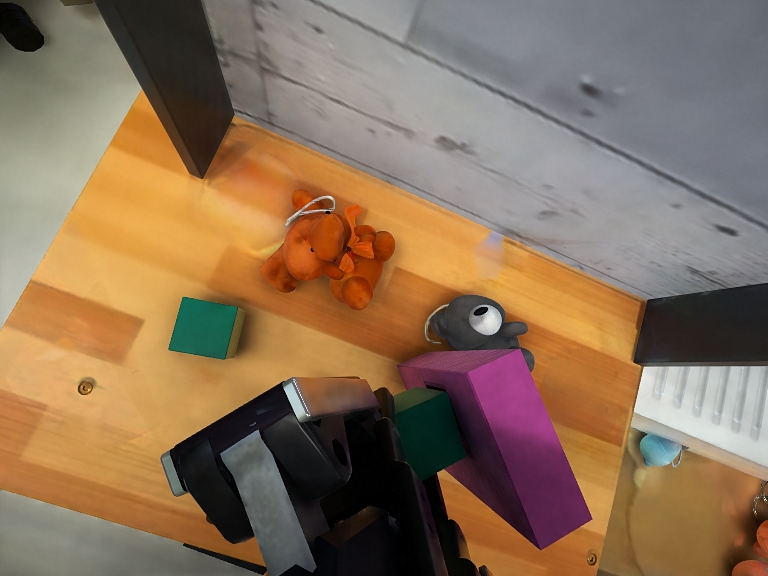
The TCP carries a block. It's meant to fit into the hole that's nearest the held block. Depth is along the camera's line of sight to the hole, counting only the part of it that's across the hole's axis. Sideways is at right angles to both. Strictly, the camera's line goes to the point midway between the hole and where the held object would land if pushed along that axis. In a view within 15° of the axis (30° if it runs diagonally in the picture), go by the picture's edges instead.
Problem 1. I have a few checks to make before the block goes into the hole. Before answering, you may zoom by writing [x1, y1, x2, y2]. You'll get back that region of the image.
[370, 340, 510, 480]
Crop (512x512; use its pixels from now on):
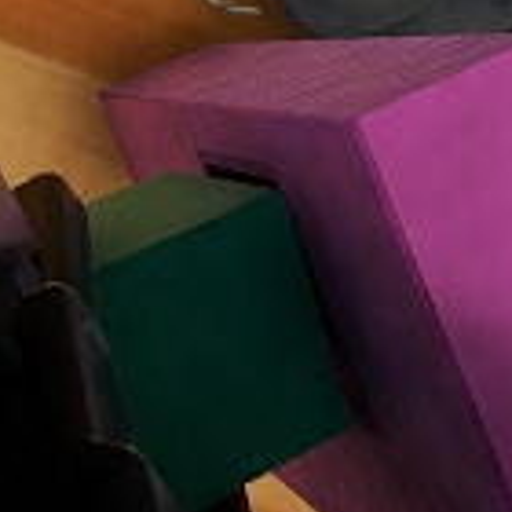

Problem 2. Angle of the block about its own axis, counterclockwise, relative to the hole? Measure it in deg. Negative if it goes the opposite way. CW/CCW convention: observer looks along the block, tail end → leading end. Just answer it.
-5

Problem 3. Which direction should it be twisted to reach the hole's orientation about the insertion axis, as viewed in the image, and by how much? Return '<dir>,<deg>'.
counterclockwise,5

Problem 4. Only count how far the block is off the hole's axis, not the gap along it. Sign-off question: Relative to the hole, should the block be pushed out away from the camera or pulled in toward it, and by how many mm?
Out away from the camera, 5.2 mm

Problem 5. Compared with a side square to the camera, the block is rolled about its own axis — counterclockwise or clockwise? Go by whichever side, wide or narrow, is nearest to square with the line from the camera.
clockwise

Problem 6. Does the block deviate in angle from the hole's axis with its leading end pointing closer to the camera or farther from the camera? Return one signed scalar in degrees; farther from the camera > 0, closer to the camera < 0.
12

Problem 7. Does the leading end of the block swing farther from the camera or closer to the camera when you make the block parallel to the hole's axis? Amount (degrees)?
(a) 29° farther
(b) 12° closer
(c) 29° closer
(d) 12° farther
b
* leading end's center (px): (255, 288)
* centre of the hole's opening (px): (279, 280)
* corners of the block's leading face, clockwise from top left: (169, 168), (284, 188), (355, 428), (230, 375)
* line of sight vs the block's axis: 65°
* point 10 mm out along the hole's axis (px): (212, 312)
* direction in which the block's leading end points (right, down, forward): [0.88, -0.25, 0.41]
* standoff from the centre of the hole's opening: 4.7 mm
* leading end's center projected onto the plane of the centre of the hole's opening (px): (288, 273)
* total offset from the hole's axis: 5.3 mm
